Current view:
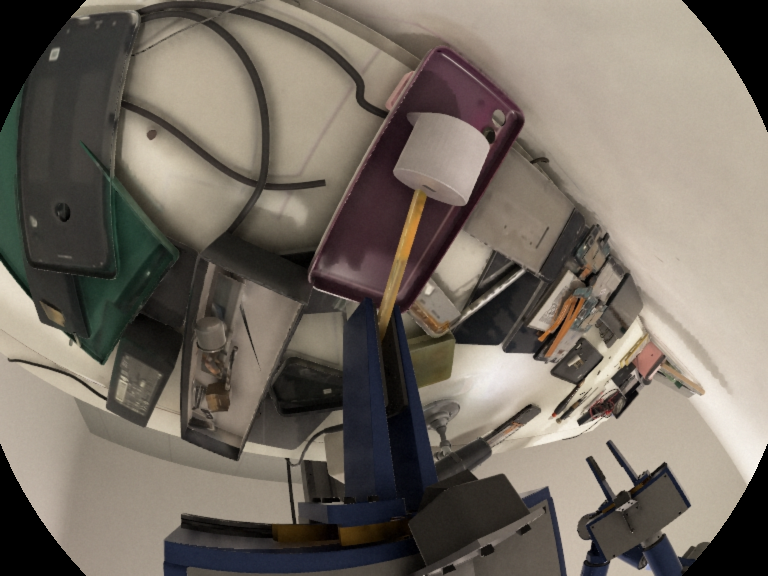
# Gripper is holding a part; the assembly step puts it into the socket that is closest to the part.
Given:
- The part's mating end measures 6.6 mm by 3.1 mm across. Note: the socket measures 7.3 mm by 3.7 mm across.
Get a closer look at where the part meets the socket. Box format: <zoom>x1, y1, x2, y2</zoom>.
<zoom>360, 150, 460, 250</zoom>
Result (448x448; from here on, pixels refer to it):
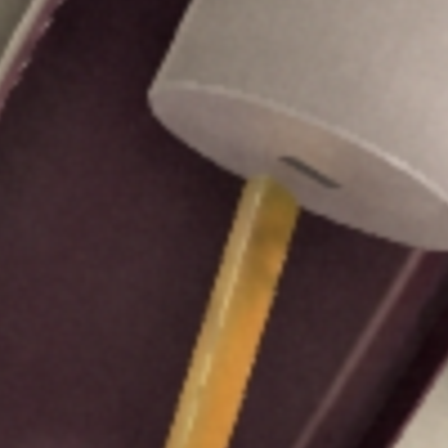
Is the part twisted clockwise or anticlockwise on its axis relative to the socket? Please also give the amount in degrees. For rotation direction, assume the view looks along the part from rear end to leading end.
Unclear from this view: somewhere between 41 degrees clockwise and 6 degrees clockwise. A closer look or another angle would help.
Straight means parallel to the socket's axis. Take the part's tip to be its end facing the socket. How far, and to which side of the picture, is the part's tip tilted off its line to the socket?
7° to the left
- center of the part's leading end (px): [275, 184]
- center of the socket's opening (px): [310, 172]
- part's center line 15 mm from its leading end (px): [237, 311]
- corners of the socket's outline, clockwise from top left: [275, 156], [293, 156], [346, 189], [327, 188]
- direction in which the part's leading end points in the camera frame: [0.30, -0.95, -0.03]
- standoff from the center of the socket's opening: 1.5 mm
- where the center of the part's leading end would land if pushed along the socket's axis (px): [281, 172]
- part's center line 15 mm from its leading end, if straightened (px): [220, 307]
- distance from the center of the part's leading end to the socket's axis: 6.4 mm
